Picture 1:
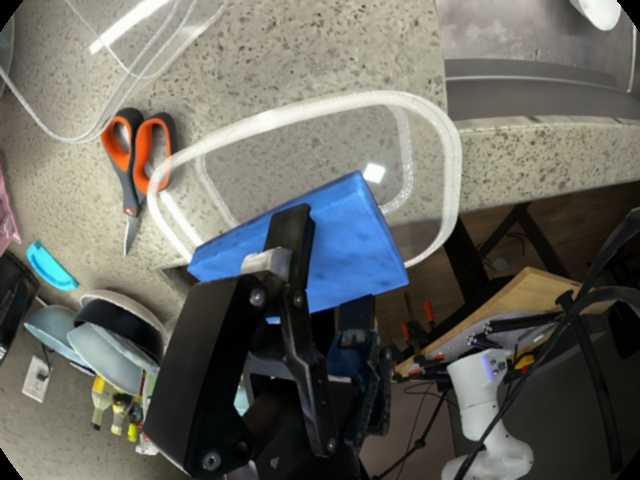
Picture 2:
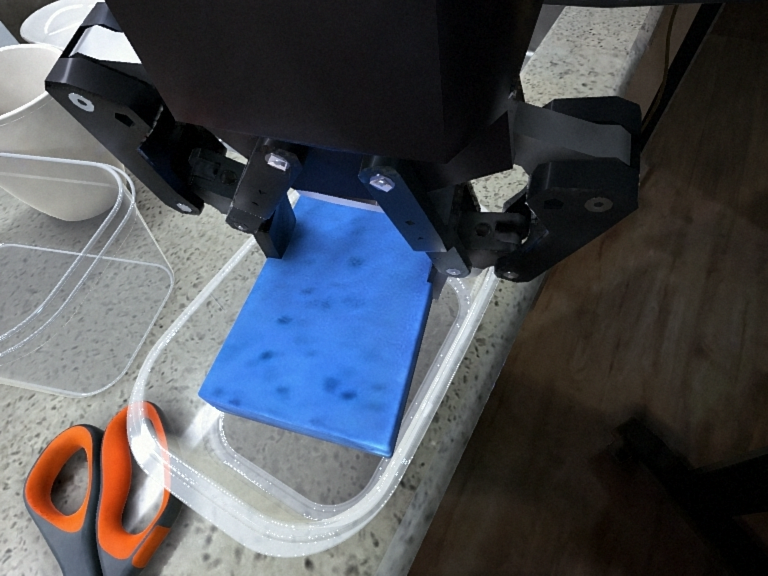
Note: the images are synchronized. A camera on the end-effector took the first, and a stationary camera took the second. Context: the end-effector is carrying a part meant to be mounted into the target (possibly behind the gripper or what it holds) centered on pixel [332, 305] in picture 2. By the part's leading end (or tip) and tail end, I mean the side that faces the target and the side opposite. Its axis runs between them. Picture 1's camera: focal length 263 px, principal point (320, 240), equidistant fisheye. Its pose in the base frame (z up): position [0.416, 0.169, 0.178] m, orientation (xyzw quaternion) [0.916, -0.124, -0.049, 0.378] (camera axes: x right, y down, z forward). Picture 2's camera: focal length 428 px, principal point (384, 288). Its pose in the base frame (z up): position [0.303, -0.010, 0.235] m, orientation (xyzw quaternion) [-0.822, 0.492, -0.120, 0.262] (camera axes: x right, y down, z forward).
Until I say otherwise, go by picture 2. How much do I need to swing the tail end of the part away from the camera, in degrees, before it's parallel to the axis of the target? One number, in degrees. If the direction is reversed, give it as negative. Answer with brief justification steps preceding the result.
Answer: If it were straight, the part would be seen about 31° from end-on
It's seen about 31° from end-on
Its tail end leans 31 - 31 = 0°
Answer: 0
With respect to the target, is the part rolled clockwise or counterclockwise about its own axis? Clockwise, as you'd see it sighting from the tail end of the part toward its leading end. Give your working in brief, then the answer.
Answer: Across its leading end, its midline runs from (271, 295) to (425, 328)
Matched to the target, that would run from (281, 281) to (418, 346)
So it's rolled about 14° counterclockwise
Answer: Counterclockwise
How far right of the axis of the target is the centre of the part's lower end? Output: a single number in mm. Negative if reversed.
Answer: 5.3
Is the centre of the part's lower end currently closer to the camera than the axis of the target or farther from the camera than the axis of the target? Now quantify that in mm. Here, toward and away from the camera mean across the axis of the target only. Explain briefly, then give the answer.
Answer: Picture 2: leading end at (345, 311), target at (332, 305)
Picture 1: leading end at (298, 253), target at (300, 223)
Let g be the gap along the axis, d the offset away from picture 2's camera, and s the offset to the right in picture 2
s ≈ 5.3 mm
In picture 2 it looks -4.4 mm out along the axis: 0.54 g + 0.84 d - 0.02 s = -4.4
In picture 1 it looks 18.0 mm out along the axis: 0.66 g - 0.7 d + 0.28 s = 18.0
Solving: g = 11.7 mm, d = -12.6 mm
Answer: Closer, 12.6 mm
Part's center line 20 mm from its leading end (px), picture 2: (339, 287)
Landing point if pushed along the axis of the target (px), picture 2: (349, 324)
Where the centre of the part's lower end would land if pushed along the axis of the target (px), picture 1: (299, 239)
